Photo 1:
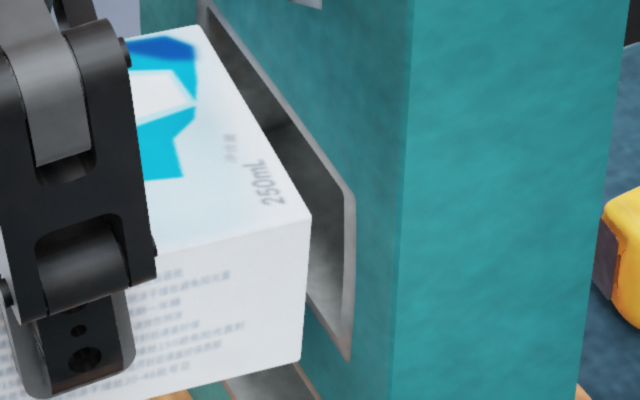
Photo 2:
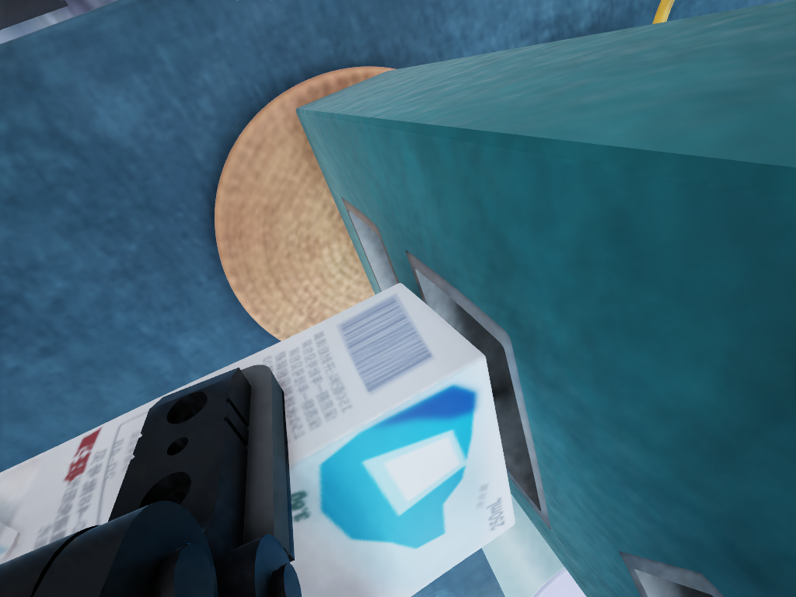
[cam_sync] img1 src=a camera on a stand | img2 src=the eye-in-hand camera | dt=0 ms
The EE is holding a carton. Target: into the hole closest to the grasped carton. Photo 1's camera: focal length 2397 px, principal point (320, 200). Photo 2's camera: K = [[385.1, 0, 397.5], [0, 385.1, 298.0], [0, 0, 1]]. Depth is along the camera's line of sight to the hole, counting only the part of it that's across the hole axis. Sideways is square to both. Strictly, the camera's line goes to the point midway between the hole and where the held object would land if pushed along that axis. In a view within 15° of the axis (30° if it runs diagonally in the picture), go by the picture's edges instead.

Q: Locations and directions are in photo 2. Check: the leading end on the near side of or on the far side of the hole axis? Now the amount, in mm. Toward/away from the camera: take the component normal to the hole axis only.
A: far side, 2.3 mm
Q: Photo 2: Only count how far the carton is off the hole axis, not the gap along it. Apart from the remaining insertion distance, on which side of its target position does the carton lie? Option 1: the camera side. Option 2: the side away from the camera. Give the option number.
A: 2
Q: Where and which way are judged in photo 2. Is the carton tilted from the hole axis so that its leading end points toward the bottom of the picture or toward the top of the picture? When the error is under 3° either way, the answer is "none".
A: none
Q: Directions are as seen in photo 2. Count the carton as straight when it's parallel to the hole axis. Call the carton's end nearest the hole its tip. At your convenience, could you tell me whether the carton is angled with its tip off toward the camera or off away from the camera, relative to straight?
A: Away
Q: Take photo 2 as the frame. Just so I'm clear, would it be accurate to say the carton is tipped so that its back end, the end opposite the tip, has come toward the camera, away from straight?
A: Yes
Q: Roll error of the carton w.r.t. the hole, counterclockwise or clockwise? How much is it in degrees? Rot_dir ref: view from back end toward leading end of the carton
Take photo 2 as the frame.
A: counterclockwise, 0.2°
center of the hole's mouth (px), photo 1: (272, 169)
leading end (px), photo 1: (250, 187)
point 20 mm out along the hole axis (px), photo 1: (182, 197)
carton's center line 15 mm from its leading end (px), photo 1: (181, 203)
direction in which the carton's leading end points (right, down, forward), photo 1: [0.92, -0.21, 0.32]
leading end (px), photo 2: (459, 402)
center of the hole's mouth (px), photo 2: (478, 391)
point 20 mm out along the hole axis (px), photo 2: (415, 429)
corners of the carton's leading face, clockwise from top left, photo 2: (400, 280), (490, 357), (518, 525), (443, 426)
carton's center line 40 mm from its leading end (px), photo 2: (326, 479)
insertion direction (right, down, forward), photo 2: [0.87, -0.46, 0.16]
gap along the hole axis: 5.7 mm
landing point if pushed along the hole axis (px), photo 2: (477, 392)
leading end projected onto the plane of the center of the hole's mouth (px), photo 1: (275, 179)
